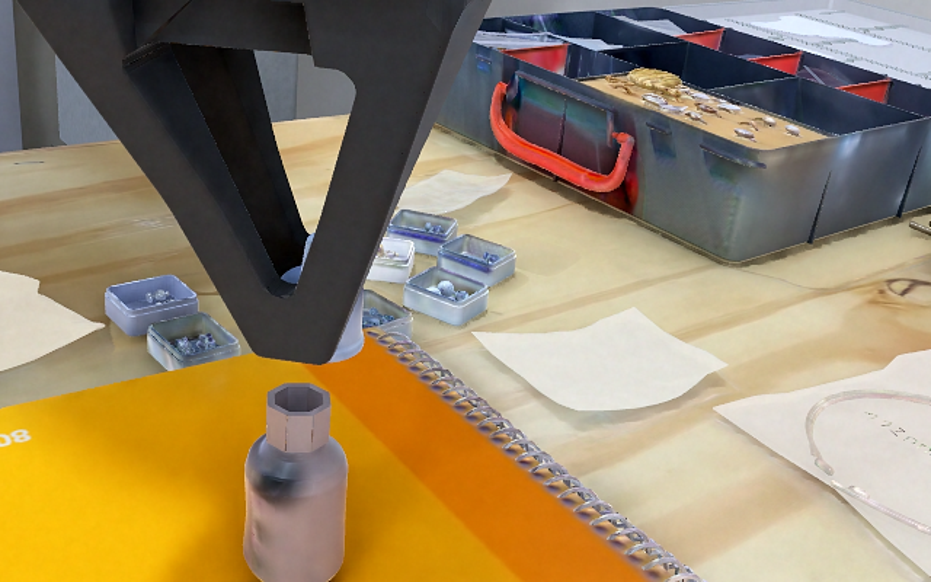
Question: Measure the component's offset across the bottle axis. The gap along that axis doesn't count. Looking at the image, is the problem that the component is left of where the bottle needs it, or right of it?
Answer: It's right of it.
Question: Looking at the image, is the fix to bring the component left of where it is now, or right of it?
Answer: The fix is to bring it left.
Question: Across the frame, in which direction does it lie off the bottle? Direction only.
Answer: right
